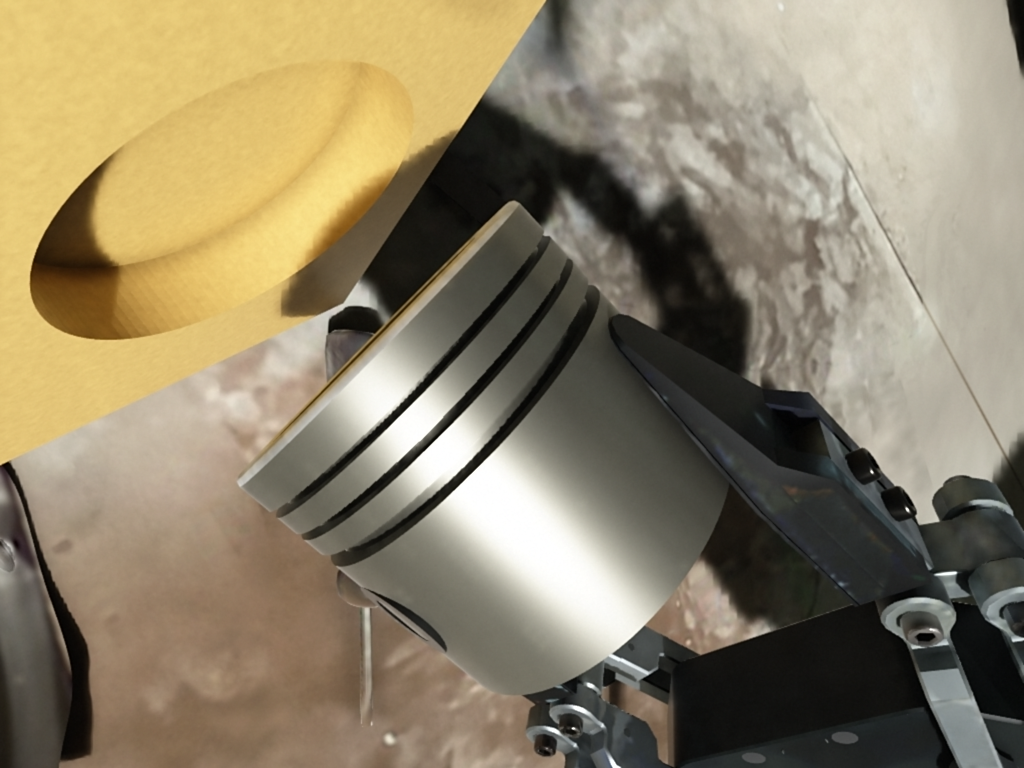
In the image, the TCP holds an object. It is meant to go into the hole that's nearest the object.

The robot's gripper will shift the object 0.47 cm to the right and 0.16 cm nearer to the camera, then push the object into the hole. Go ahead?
No. That move goes the wrong way. Swing the object's rear end 9.7 degrees to the left and 11.2 degrees nearer to the camera, pivoting on its leading end. Move the object 0.47 cm to the left and 0.16 cm nearer to the camera. Then guide it straight in.
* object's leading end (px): [377, 334]
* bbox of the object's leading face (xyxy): [233, 197, 514, 480]
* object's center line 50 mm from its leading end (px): [584, 531]
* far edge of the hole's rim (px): [296, 271]
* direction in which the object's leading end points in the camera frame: [-0.69, -0.69, -0.22]
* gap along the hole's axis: 2.59 cm
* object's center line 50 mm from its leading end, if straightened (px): [564, 581]
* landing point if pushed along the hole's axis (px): [279, 206]
